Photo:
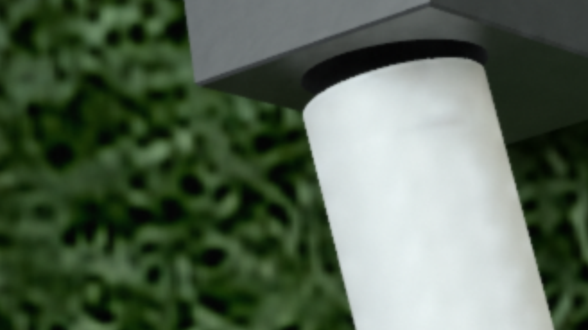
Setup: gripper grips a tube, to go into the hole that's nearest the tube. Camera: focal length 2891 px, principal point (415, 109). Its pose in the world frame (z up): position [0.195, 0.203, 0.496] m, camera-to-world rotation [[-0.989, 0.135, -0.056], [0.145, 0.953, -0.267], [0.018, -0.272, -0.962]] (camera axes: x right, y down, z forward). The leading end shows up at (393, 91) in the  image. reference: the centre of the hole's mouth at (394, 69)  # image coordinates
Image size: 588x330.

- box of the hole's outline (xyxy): [300, 38, 488, 98]
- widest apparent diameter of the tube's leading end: 187 px
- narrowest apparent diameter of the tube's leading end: 51 px
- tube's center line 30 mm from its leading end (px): (439, 271)
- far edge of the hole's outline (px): (398, 95)
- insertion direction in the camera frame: [-0.15, -0.95, 0.27]
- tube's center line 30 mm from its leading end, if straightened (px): (421, 275)
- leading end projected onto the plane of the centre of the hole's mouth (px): (389, 65)

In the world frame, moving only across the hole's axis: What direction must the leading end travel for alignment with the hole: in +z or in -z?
-z

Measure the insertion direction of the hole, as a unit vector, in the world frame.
[0.00, -1.00, 0.00]

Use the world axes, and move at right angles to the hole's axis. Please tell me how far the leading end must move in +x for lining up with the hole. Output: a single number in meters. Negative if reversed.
-0.0008

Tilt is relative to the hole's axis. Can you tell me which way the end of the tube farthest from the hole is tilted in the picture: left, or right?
Right
